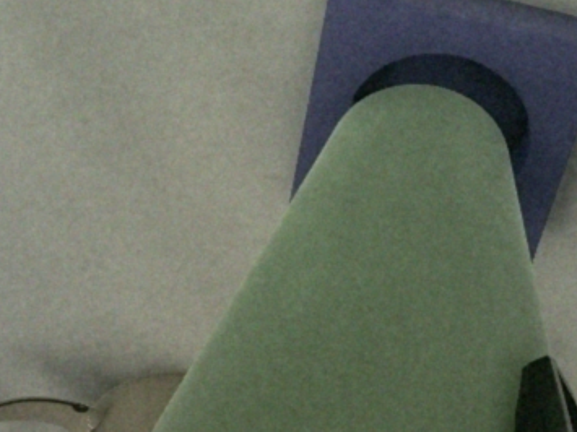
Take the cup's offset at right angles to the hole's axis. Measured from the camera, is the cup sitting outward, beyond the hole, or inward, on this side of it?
Inward

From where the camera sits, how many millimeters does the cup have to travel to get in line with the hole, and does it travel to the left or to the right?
4.9 mm, to the right

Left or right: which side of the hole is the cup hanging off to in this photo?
left
